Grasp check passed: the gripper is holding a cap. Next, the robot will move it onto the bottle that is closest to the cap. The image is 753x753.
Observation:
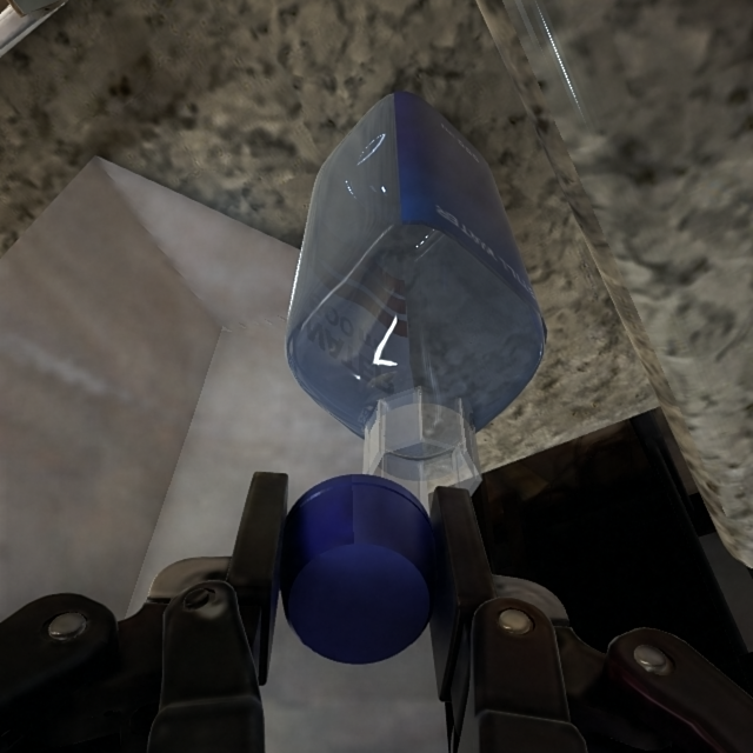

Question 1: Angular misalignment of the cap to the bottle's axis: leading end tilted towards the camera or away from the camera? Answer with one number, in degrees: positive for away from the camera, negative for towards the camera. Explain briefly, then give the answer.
If it were straight, the cap would be seen about 52° from end-on
It's seen about 31° from end-on
Its tail end leans 52 - 31 = 21° towards the camera, so its leading end points away from the camera
So: 21
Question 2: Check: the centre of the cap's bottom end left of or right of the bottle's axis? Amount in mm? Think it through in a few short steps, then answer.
Leading end at (357, 541), bottle at (422, 480)
Gap along the axis ≈ 14.5 mm
Pushed straight on, it lands at (360, 489)
Its miss has a component of 62.2 px left
Scale that way ≈ 4.5 px/mm
Offset = 62.2 / 4.5 = 13.8 mm
So: 13.8 mm left
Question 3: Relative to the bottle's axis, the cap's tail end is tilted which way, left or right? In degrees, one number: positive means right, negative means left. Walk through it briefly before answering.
Leading end at (357, 541)
20 mm back along its center line: (359, 600)
If it were straight, that would be at (353, 629)
The difference has a component of 6.7 px right
At about 5.51 px/mm, that's 6.7 / 5.51 = 1.2 mm
Its tail end leans asin(1.2 / 20) = 3° that way, so its leading end points left
So: 3
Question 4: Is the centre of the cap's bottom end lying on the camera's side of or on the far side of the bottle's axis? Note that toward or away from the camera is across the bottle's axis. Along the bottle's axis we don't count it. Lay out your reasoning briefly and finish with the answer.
Leading end at (357, 541), bottle at (422, 480)
Gap along the axis ≈ 14.5 mm
Pushed straight on, it lands at (360, 489)
Its miss has a component of 8.9 px away from the camera
Scale that way ≈ 3.1 px/mm
Offset = 8.9 / 3.1 = 2.9 mm
So: Far side
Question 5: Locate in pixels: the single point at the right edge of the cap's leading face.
(433, 539)
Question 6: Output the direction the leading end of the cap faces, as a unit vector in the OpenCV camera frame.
[-0.04, -0.30, 0.95]
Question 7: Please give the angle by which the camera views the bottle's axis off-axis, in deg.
47
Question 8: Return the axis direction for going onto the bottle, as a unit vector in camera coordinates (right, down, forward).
[0.02, -0.62, 0.79]
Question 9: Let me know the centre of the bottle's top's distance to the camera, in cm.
15.2 cm
